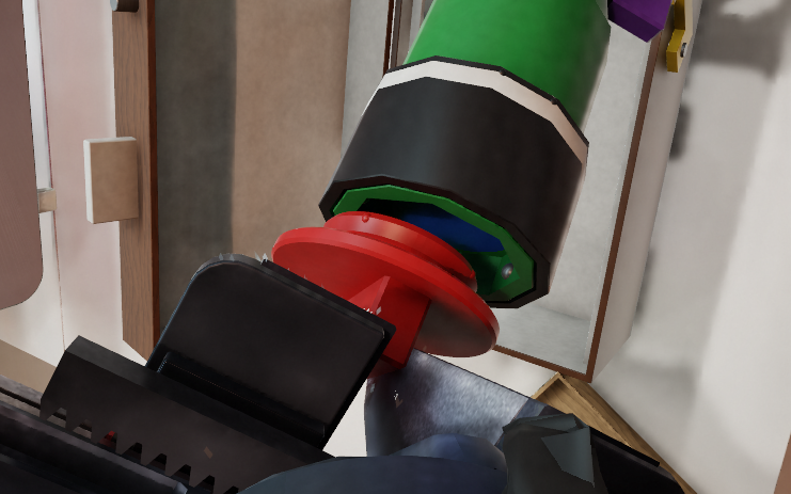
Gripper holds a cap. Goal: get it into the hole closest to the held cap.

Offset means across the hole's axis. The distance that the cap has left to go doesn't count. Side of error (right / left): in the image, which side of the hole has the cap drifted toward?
Left

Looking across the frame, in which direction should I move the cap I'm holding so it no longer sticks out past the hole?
To the right.

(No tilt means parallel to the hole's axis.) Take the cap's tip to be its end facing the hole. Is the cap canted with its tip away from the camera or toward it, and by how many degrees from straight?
Tip toward the camera, 2°

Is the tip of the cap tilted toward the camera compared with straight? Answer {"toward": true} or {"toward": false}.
{"toward": true}

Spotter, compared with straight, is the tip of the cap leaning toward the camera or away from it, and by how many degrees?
Toward the camera, 2°
